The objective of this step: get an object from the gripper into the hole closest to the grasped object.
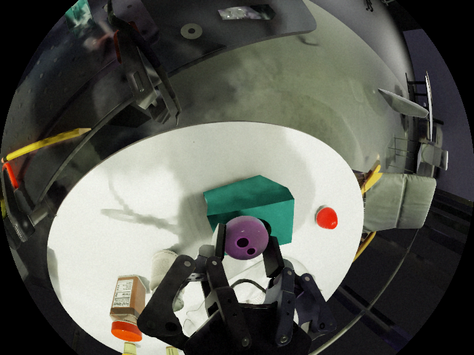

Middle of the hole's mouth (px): (249, 234)
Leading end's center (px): (243, 234)
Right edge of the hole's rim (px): (271, 230)
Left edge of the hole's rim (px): (226, 237)
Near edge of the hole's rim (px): (246, 218)
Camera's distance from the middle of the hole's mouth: 18.7 cm
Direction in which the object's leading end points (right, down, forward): [-0.11, -0.25, 0.96]
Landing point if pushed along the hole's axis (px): (242, 225)
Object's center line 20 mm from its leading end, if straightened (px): (245, 250)
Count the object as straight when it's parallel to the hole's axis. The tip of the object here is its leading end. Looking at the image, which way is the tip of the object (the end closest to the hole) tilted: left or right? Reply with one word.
left
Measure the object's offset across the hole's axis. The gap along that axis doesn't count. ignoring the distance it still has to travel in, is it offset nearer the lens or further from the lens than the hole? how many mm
nearer the lens, 16.2 mm
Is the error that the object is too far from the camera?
No
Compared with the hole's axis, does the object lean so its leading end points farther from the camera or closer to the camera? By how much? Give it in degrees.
Farther, 14°
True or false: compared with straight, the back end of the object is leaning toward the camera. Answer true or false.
true
